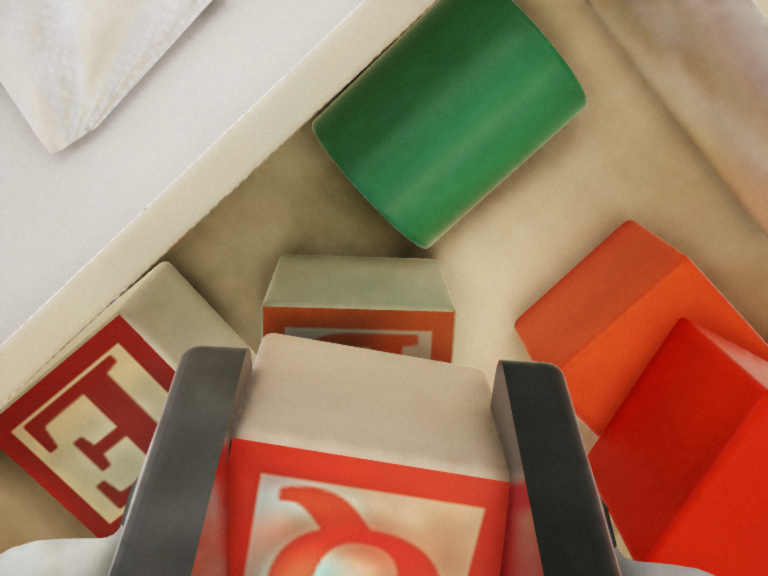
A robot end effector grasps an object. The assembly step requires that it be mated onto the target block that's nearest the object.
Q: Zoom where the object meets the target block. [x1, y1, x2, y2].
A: [180, 146, 610, 576]
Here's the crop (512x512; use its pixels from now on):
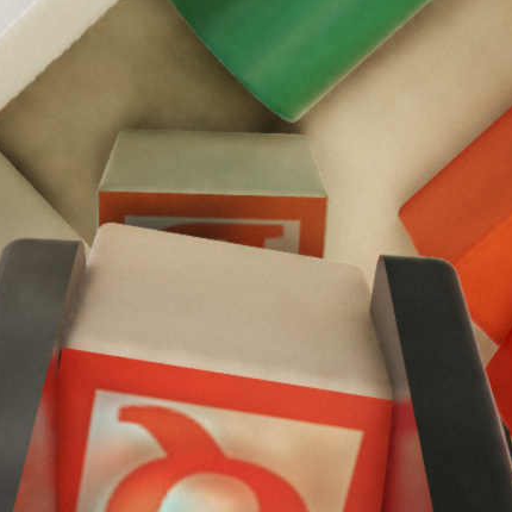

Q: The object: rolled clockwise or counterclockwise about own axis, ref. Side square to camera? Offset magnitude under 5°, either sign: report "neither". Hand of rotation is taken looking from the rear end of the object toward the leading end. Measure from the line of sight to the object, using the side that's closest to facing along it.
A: clockwise

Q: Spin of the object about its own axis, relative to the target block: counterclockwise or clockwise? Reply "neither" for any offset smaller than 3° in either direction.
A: clockwise

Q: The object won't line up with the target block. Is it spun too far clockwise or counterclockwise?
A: It's spun 9° too far clockwise.

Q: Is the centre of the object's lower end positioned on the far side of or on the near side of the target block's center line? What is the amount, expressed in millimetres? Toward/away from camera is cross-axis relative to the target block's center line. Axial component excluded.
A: far side, 0.3 mm

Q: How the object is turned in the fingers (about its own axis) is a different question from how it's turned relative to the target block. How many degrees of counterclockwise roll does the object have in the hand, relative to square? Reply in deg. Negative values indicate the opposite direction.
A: -8

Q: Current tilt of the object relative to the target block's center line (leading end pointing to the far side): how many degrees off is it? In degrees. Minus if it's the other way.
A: 0
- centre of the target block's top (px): (210, 298)
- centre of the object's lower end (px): (209, 361)
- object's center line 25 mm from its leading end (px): (207, 493)
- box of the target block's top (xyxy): [94, 186, 331, 401]
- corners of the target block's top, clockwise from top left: (94, 186), (331, 193), (316, 401), (96, 397)
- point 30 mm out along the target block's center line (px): (208, 423)
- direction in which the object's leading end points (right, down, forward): [-0.02, -0.29, 0.96]
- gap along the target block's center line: 16.4 mm
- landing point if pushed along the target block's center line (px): (210, 300)
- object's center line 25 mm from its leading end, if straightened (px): (207, 494)
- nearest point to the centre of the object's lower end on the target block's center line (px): (209, 358)
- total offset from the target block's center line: 0.3 mm
